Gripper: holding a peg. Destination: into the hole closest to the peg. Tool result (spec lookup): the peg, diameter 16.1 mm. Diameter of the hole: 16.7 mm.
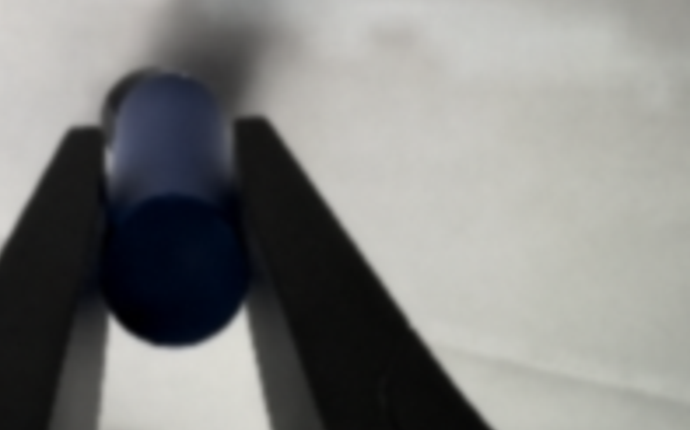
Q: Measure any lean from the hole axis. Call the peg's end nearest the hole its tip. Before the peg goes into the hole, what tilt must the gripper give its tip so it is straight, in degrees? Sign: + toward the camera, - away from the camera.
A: +6.6°
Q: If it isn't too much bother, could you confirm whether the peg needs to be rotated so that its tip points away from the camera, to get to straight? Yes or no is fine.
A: No
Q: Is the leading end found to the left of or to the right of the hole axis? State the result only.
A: right
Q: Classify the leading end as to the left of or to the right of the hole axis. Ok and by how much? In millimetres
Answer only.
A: right, 2 mm
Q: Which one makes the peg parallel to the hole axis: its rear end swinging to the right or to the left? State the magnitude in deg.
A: left, 0.1 degrees
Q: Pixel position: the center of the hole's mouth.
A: x=157, y=121
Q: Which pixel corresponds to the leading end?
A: x=170, y=127
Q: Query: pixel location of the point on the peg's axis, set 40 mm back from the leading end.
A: x=173, y=237
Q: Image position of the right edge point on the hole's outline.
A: x=213, y=122
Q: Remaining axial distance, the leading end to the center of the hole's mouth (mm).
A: 2 mm
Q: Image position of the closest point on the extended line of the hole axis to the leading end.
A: x=156, y=128
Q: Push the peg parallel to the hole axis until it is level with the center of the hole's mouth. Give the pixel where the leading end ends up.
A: x=170, y=120
